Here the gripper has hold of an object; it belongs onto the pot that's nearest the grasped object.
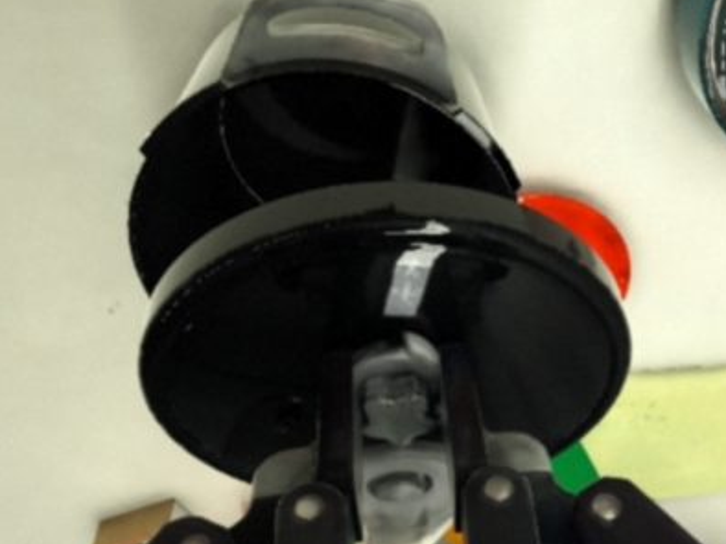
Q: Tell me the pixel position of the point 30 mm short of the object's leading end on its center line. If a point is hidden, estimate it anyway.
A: (399, 460)

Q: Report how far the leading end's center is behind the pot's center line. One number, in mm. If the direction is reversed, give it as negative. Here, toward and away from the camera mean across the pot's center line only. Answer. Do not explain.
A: 5.7

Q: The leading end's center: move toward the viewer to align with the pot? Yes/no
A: Yes

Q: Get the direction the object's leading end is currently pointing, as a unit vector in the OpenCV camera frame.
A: [-0.11, -0.78, 0.62]

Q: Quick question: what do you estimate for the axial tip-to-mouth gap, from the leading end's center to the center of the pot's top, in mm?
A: 36.7 mm

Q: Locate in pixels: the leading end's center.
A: (395, 360)

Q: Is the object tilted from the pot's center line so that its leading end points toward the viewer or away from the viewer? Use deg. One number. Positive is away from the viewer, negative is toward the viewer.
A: -9

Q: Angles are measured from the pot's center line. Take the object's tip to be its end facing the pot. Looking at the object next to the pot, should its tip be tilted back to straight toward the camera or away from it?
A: Its tip should be tilted back away from the camera.

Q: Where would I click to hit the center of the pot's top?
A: (335, 260)

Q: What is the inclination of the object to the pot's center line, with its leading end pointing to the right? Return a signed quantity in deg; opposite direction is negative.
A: 0

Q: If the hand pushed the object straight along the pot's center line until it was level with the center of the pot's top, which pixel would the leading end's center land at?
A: (391, 276)

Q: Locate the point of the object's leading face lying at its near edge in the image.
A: (406, 178)

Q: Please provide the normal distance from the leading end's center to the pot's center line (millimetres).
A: 17.7 mm
